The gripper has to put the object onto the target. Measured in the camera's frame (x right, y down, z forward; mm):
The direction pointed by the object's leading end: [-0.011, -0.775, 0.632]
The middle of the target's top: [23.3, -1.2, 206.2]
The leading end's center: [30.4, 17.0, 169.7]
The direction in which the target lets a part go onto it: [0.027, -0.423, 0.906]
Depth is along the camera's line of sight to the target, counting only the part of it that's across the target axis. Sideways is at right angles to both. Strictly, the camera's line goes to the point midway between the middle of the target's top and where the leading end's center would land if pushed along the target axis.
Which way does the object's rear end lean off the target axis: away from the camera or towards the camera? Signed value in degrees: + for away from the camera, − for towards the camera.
26
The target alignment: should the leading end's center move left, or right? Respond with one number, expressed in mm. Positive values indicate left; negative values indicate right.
7.6
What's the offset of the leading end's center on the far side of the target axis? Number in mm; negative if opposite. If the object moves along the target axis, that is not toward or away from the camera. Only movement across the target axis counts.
3.0
